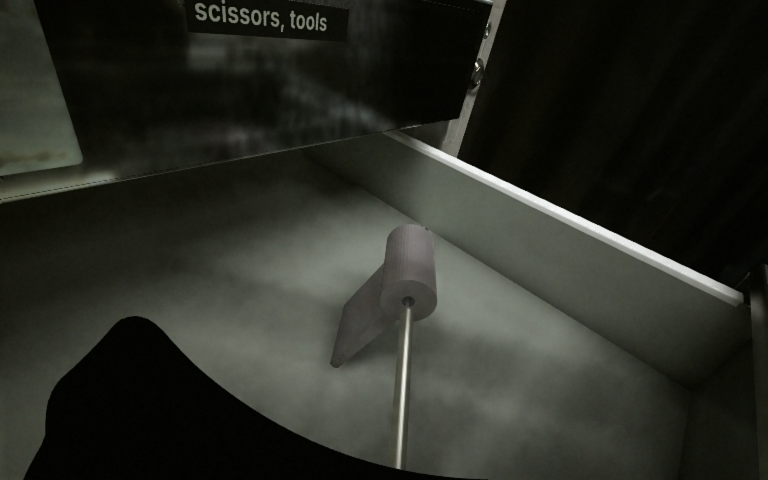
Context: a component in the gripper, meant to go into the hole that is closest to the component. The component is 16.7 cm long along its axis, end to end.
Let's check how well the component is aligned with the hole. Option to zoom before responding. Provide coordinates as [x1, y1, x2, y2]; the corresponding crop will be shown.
[360, 260, 470, 370]
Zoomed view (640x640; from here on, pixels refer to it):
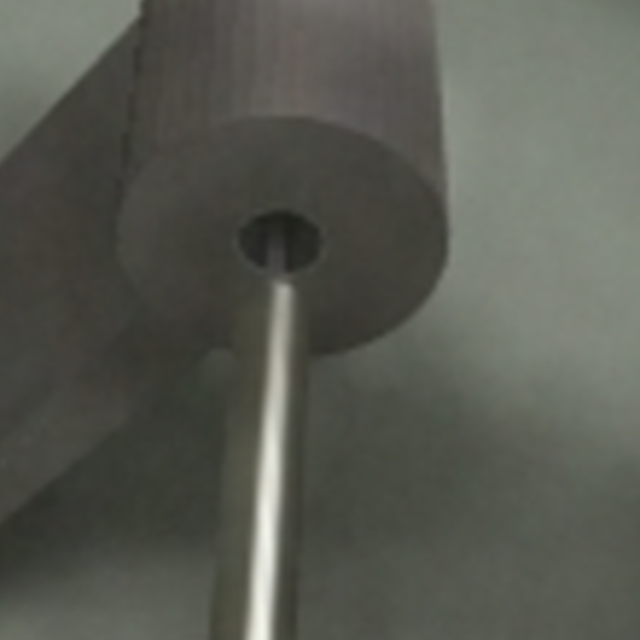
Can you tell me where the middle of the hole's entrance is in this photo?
(281,242)
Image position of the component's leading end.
(275,296)
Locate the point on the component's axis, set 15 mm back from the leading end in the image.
(263,487)
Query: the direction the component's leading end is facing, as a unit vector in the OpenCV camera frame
[0.10, -0.57, 0.82]
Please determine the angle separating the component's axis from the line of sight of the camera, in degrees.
45.7
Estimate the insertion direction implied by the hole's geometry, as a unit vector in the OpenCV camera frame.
[0.08, -0.56, 0.83]
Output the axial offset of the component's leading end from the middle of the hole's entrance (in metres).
0.0070
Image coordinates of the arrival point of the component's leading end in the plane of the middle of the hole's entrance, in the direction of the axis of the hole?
(277,220)
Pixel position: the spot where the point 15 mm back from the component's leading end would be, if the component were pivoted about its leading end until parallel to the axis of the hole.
(268,485)
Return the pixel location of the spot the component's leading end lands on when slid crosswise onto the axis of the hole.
(278,319)
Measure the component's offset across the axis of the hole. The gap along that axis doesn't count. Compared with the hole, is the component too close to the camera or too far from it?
Too close
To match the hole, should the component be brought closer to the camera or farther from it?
Farther
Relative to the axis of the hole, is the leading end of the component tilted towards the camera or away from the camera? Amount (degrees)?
0.7° towards
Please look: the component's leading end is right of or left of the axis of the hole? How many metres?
0.0003 m left
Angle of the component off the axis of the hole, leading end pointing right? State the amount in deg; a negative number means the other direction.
1.1
